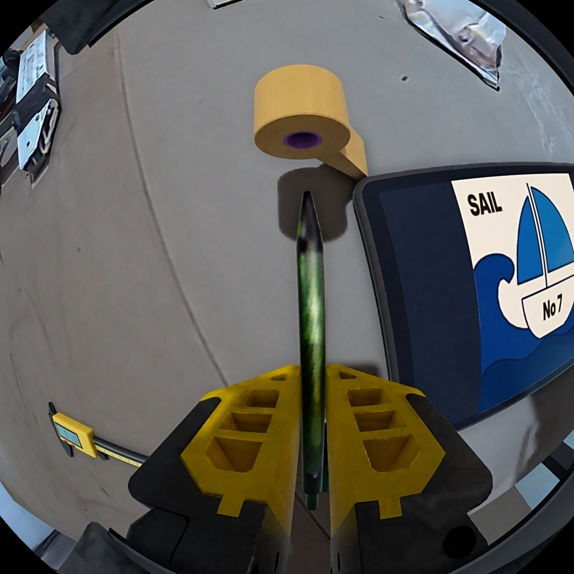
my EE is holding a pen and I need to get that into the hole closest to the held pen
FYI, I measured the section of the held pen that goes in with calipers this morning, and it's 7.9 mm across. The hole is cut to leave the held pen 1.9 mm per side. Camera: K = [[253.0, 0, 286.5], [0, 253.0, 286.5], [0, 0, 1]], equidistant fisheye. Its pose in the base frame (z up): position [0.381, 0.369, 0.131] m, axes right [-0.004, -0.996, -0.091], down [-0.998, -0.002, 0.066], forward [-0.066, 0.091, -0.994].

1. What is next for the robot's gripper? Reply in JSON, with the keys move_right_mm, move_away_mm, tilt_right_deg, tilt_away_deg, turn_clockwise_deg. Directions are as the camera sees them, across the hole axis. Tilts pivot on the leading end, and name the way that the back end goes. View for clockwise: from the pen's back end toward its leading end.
{"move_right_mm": -0.4, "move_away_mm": -3.1, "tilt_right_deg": 0, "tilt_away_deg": 0, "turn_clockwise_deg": 0}
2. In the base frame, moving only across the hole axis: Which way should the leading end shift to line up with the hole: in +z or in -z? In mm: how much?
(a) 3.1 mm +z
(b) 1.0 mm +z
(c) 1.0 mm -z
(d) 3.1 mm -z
a
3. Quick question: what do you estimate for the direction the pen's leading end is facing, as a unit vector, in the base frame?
[1.00, 0.04, 0.00]
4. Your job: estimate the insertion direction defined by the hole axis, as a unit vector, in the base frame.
[1.00, 0.03, 0.00]
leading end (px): (306, 189)
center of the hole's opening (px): (302, 140)
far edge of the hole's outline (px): (303, 147)
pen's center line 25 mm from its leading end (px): (310, 258)
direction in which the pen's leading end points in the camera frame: [-0.04, -1.00, -0.06]
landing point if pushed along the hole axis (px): (303, 144)
